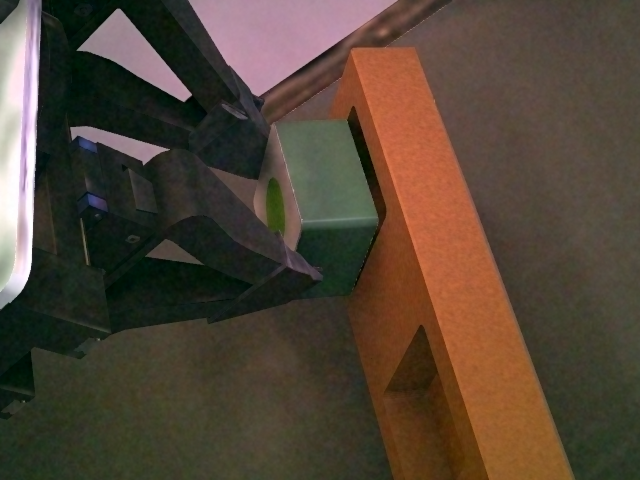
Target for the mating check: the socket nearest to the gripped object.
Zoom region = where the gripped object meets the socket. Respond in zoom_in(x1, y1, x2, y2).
zoom_in(170, 40, 510, 380)
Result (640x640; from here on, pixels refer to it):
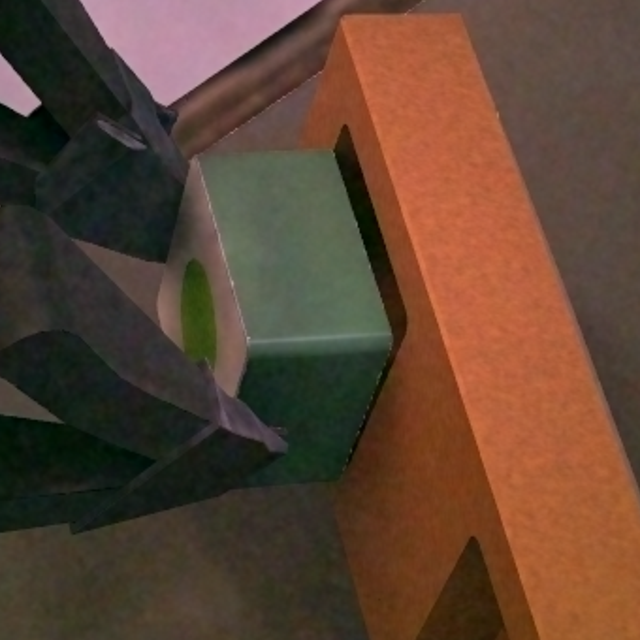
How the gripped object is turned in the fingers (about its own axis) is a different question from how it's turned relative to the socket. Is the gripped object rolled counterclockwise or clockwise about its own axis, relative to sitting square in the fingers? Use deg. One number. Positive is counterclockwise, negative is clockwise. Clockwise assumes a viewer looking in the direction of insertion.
-1
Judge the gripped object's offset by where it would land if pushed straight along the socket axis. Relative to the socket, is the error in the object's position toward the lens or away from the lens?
Away from the lens
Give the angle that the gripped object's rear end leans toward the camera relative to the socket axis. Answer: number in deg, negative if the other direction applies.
-1
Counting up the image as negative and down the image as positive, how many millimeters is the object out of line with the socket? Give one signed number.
+2.5 mm
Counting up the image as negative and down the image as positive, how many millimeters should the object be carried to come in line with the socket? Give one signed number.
-2.5 mm
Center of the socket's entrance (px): [344, 299]
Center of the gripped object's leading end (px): [335, 316]
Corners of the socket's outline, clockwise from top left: [345, 117], [410, 323], [344, 476], [288, 278]
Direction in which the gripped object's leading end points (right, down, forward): [0.95, -0.07, 0.29]
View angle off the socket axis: 71°
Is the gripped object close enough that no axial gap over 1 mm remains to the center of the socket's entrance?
Yes
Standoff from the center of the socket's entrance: 0.6 mm
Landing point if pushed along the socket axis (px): [339, 316]
